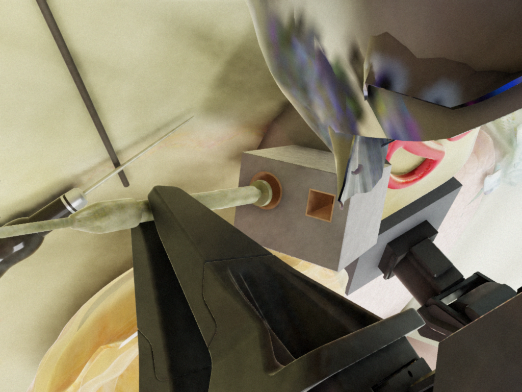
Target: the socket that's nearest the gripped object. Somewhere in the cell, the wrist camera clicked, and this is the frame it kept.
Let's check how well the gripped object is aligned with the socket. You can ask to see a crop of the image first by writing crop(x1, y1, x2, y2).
crop(170, 130, 310, 270)
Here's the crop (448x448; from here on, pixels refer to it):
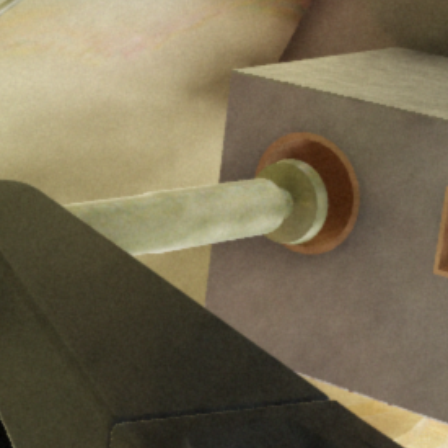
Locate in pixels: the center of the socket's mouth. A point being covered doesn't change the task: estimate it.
(305,193)
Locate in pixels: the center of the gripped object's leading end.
(299,200)
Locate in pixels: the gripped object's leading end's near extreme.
(332,190)
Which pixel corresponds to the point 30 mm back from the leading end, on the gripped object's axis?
(155,222)
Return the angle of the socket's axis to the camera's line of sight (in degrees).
32 degrees
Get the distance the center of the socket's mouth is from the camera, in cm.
19.7 cm
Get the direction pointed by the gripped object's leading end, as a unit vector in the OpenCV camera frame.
[0.53, -0.09, 0.84]
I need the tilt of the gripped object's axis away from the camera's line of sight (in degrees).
32 degrees
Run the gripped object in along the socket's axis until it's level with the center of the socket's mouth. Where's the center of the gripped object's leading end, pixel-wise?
(320,194)
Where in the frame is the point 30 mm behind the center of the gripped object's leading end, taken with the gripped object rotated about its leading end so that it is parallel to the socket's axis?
(158,241)
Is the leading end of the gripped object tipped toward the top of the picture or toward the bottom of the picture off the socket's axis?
down
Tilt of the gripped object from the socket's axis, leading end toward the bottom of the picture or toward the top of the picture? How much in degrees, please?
down, 4 degrees
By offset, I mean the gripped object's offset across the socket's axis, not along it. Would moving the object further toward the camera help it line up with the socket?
No
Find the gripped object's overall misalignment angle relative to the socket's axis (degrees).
4 degrees
